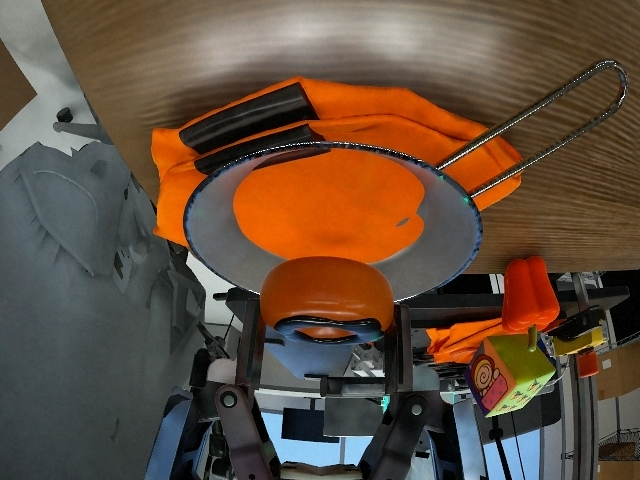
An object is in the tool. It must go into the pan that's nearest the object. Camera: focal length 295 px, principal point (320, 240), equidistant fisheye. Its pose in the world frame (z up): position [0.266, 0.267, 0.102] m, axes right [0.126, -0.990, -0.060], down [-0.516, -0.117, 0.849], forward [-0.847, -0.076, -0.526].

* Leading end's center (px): (328, 280)
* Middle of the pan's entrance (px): (331, 260)
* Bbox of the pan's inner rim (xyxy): [190, 149, 477, 306]
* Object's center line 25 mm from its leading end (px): (325, 333)
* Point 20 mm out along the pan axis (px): (330, 301)
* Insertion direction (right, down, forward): [0.06, -0.85, 0.53]
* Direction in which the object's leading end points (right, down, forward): [0.05, -0.86, 0.51]
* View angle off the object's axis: 67°
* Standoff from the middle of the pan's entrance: 7.5 mm
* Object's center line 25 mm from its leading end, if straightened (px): (325, 332)
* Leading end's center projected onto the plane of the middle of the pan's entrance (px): (329, 266)

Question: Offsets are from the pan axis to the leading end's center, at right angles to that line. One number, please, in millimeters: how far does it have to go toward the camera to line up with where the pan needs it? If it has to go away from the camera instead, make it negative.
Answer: +6.7 mm

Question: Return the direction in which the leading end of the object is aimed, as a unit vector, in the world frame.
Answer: [0.02, 0.01, -1.00]

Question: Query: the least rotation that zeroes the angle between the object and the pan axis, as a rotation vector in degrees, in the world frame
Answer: [-1, 1, 0]

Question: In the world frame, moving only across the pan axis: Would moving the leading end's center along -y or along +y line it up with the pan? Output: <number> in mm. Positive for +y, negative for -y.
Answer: -0.3
